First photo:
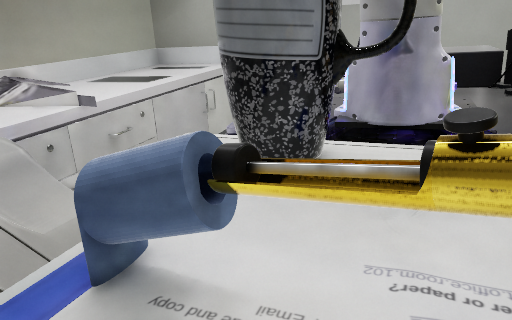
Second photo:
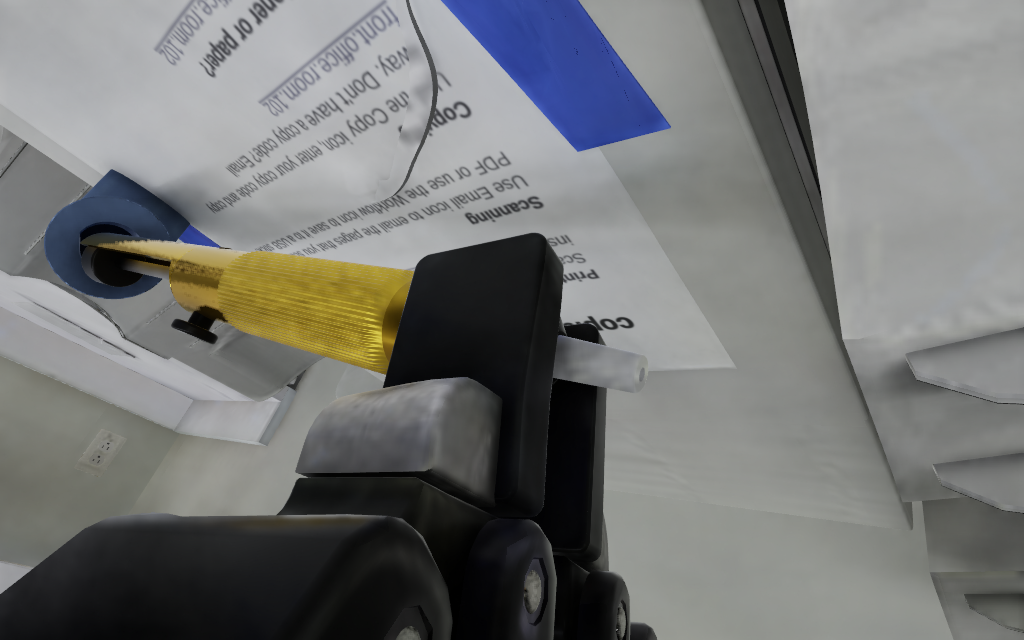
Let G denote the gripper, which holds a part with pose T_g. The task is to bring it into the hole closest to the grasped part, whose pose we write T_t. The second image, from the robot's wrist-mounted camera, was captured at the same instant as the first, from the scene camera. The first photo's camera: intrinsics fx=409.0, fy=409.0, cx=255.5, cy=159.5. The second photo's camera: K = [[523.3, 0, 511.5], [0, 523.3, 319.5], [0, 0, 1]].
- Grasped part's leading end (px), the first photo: (223,168)
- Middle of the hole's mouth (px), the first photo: (213,179)
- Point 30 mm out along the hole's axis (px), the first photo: (290,164)
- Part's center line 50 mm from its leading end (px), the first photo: (361,173)
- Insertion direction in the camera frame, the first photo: [-0.88, 0.19, 0.43]
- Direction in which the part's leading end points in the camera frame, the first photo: [-0.79, -0.01, 0.61]
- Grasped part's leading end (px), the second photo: (109,257)
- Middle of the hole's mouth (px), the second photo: (112,248)
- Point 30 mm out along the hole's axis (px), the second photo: (116,249)
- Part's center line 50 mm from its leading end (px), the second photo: (176,271)
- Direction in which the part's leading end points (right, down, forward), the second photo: [-0.82, -0.15, 0.56]
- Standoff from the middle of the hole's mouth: 6.2 mm
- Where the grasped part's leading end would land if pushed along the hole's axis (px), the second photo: (108,257)
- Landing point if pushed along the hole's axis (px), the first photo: (208,171)
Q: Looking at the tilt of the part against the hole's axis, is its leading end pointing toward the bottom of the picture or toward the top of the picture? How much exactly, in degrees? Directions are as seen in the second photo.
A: Up, 4 degrees
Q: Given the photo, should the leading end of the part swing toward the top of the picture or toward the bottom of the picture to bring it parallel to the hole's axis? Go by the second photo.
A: Down
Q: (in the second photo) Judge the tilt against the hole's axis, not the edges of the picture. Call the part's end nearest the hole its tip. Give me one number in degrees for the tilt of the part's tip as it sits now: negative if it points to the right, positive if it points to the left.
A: +16°
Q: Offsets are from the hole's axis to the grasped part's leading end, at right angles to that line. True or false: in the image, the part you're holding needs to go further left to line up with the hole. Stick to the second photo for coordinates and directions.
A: False
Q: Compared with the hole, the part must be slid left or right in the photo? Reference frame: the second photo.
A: Right
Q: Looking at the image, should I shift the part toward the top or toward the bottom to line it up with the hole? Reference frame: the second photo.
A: Shift it toward the top of the image.
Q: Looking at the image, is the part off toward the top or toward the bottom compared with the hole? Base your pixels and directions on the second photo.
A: It's off toward the bottom of the image.
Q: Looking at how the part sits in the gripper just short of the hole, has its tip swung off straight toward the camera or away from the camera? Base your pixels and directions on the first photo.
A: Its tip has swung 13° away from the camera.
